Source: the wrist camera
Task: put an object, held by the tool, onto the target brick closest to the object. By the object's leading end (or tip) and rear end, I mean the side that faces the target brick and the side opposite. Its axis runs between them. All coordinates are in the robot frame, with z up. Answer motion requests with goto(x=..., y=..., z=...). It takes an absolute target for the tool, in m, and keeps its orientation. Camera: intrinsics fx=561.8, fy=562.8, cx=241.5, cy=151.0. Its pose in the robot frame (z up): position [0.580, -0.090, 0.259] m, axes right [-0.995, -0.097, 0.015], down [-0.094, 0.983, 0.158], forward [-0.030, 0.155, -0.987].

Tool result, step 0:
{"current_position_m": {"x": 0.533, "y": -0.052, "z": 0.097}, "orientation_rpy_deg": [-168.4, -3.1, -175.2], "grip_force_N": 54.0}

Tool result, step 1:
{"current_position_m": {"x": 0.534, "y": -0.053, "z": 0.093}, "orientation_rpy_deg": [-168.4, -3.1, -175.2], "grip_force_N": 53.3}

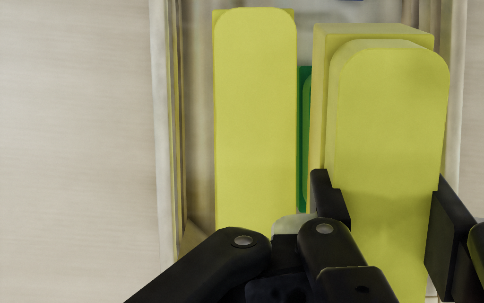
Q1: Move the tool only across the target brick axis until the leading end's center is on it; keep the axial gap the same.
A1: goto(x=0.534, y=-0.053, z=0.093)
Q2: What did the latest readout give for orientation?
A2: [-168.4, -3.1, -175.2]
